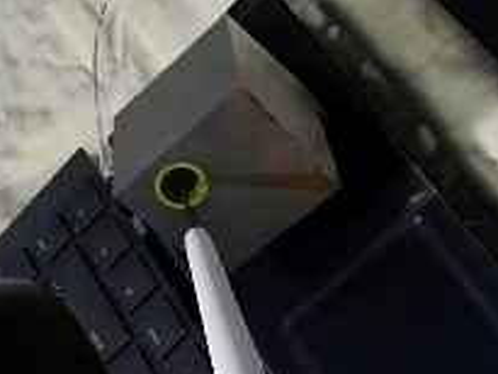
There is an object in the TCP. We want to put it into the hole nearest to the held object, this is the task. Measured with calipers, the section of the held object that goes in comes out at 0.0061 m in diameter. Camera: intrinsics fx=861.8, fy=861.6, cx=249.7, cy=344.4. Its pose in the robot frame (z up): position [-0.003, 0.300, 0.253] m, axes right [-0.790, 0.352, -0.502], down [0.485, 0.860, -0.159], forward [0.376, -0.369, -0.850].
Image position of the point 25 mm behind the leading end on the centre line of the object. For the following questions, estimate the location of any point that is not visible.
(201, 251)
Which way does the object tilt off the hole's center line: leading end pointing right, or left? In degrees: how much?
8° left
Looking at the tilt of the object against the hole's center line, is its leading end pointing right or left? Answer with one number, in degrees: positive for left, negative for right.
8
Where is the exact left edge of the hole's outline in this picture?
(159, 187)
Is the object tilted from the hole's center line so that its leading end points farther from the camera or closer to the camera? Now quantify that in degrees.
9° closer
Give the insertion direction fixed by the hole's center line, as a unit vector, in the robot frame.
[0.02, -0.89, -0.45]
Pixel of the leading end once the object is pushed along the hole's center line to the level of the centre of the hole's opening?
(179, 180)
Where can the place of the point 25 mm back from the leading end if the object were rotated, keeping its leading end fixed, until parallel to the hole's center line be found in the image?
(185, 241)
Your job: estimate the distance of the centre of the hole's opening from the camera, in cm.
22.9 cm
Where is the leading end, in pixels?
(180, 183)
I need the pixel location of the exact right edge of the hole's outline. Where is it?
(202, 184)
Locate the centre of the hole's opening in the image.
(181, 186)
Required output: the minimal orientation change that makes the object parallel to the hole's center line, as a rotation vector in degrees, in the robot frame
[12, 1, -1]
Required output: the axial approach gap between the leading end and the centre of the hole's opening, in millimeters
2
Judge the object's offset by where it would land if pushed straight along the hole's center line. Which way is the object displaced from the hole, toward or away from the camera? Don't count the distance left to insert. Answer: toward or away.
toward
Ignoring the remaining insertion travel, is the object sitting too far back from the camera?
No.
